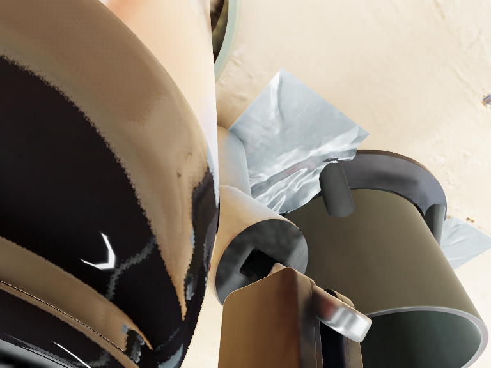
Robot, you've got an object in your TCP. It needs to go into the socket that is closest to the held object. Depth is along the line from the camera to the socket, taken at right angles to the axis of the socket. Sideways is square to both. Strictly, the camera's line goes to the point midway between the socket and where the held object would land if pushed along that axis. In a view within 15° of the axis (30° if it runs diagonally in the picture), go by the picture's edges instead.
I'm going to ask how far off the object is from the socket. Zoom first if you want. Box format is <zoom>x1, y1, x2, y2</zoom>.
<zoom>180, 148, 400, 368</zoom>
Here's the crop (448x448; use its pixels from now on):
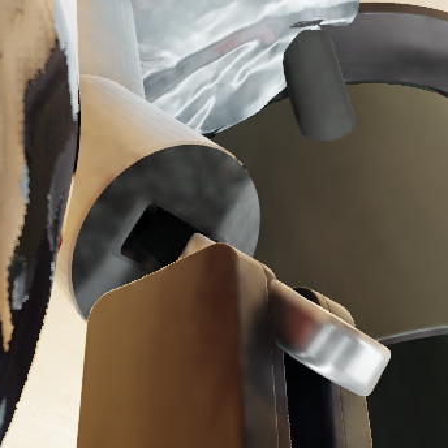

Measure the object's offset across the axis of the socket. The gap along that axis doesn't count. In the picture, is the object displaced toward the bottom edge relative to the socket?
No

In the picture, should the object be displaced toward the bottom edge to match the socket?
Yes

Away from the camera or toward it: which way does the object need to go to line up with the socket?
away

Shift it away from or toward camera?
Away

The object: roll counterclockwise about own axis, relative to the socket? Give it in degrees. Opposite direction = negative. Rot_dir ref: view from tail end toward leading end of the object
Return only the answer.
-1

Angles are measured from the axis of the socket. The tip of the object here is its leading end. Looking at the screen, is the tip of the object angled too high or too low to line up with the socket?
Too low

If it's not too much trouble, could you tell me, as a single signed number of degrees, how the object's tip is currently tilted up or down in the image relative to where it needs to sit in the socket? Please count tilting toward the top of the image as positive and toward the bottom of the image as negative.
-5°
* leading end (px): (204, 261)
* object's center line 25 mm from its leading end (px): (358, 363)
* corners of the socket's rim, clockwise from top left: (150, 201), (221, 242), (190, 289), (117, 252)
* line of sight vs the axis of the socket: 42°
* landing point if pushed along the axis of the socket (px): (160, 224)
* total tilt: 5°
